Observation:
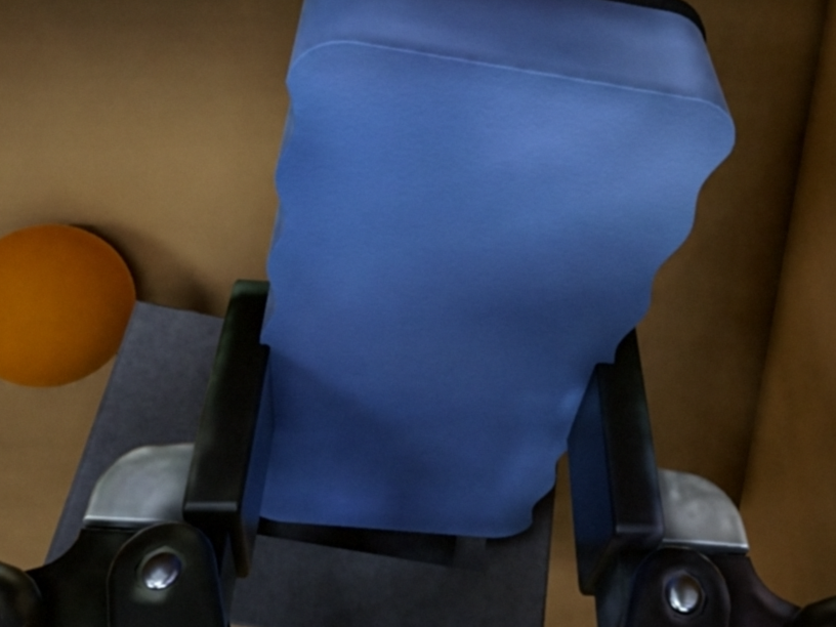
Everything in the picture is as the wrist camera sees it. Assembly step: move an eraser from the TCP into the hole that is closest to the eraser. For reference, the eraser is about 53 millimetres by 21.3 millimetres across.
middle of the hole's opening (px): (360, 492)
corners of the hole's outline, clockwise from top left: (240, 413), (497, 460), (484, 572), (210, 526)
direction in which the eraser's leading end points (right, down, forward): [-0.22, 0.72, 0.66]
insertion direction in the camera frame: [-0.21, 0.48, 0.85]

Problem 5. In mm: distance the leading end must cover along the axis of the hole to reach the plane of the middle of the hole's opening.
Can't tell exactly from nearly end-on: about 6 to 26 mm. A look from the side would help.
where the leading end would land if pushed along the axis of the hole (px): (384, 488)
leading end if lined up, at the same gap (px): (365, 482)

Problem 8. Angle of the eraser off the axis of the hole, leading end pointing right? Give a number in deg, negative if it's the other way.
-1.2

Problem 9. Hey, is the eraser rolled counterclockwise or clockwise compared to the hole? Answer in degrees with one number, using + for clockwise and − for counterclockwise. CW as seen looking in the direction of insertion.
-5.2

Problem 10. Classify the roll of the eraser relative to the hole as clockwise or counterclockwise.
counterclockwise

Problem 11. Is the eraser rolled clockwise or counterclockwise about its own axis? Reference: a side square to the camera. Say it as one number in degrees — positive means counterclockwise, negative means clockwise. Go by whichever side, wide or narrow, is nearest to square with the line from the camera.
+12.4

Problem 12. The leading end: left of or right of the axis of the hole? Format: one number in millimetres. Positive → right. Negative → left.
+4.7

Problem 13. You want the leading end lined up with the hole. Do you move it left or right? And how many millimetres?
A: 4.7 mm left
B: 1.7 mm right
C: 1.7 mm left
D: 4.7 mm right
A

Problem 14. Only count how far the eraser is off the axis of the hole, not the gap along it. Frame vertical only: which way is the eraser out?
Toward the top

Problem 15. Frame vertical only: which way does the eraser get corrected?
Toward the bottom

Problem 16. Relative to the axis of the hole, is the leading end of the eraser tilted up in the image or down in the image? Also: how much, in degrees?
17.1 deg down

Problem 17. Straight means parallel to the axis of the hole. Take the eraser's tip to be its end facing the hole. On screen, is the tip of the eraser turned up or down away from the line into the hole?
down
